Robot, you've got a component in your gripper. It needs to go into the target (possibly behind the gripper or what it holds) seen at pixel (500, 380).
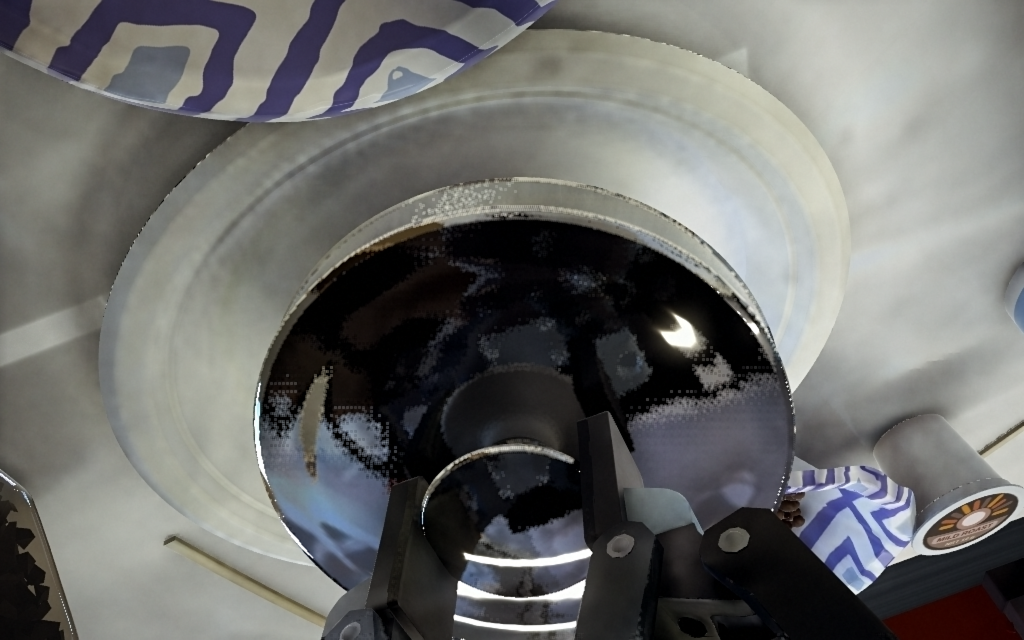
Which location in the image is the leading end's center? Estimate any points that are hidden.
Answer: [523, 420]

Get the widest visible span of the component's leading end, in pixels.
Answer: 512 px

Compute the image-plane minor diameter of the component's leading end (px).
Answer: 424 px

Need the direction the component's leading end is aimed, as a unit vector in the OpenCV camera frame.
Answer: [0.04, -0.47, 0.88]

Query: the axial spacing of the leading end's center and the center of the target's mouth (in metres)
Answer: 0.0379 m

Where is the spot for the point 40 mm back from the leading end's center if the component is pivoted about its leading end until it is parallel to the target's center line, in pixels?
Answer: [567, 557]

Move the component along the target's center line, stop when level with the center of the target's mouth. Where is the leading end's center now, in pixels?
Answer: [490, 319]

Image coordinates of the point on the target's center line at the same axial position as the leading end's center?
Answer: [531, 480]

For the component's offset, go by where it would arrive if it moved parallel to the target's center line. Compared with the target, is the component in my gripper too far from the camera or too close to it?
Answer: It's too close to the camera.

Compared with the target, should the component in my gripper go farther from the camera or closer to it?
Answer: It should go farther from the camera.

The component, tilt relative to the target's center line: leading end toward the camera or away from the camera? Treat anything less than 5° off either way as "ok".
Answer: away

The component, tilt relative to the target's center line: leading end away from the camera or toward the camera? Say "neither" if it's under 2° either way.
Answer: away

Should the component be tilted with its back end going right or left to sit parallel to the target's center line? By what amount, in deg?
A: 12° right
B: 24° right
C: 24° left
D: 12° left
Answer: A

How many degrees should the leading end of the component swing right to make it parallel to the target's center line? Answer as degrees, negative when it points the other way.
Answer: -12

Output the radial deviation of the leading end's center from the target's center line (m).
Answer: 0.0278 m
